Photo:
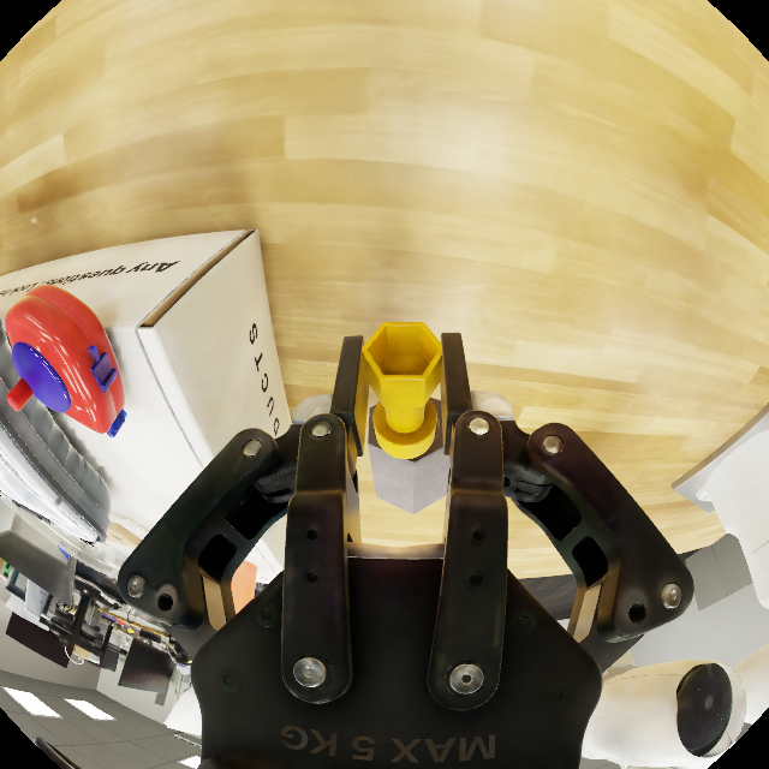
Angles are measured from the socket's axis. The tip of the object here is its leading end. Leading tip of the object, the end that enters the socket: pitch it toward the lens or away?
Toward the lens

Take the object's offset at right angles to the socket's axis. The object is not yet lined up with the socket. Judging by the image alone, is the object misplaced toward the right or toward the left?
Toward the left

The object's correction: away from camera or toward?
Away from the camera.
